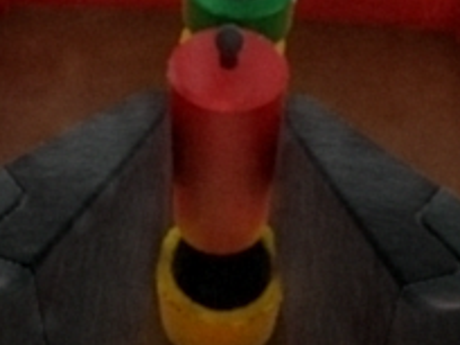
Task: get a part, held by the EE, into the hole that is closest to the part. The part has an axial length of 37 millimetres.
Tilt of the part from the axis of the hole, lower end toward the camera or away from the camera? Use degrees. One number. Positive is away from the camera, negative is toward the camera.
-3

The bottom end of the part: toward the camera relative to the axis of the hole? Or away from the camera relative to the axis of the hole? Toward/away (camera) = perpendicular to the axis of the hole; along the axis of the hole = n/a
away

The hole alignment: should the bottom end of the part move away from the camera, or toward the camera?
toward

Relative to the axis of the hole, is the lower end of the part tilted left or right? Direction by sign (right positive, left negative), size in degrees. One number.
1

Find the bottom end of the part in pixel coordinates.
(220, 216)

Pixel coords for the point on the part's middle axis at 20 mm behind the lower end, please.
(224, 130)

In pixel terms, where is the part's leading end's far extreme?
(223, 180)

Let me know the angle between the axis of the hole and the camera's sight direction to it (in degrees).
27

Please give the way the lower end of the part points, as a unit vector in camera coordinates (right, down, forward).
[-0.05, 0.62, 0.78]

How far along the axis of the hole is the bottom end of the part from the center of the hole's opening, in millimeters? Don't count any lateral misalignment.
3 mm

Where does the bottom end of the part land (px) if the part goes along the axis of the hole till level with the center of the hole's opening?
(220, 227)

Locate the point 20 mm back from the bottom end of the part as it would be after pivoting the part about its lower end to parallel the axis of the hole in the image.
(226, 137)

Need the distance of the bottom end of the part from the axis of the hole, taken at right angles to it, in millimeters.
7
